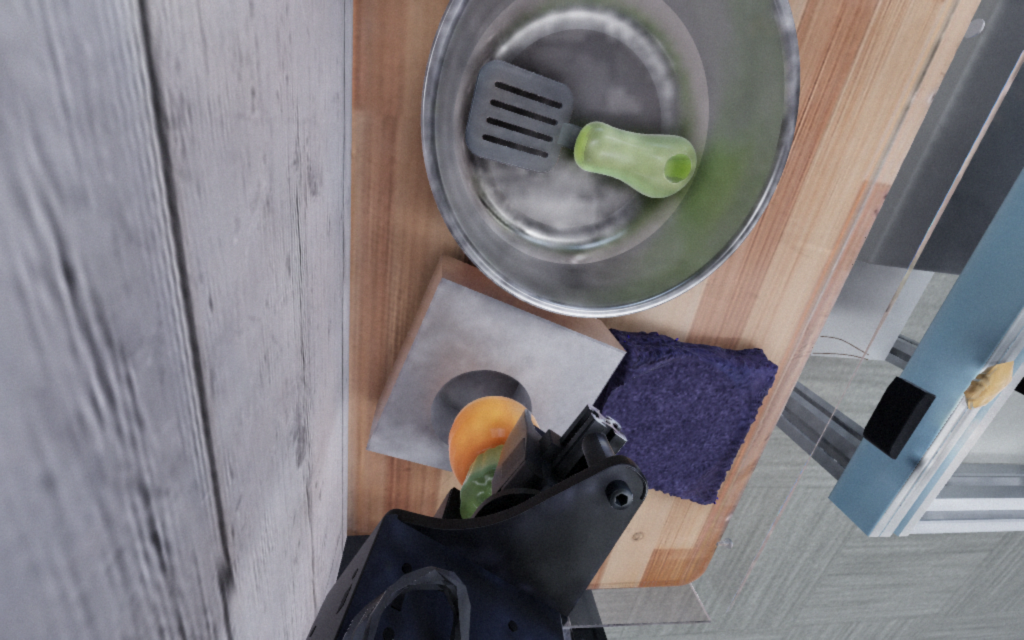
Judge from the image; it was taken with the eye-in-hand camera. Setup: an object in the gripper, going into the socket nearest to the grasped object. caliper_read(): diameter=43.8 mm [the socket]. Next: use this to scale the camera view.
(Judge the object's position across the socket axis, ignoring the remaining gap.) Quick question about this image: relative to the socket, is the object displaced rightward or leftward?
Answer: It's displaced rightward.

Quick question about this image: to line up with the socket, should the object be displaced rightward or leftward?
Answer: It should be displaced leftward.

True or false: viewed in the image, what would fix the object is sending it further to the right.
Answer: False

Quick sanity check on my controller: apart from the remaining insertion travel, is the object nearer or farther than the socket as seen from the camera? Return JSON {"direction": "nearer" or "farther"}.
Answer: {"direction": "farther"}

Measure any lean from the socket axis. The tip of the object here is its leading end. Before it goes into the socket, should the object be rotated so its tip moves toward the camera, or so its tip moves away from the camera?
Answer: It should be rotated so its tip moves toward the camera.

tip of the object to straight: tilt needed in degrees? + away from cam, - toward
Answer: -8°

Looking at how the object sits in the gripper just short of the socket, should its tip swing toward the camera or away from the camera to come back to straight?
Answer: Its tip should swing 8° toward the camera.
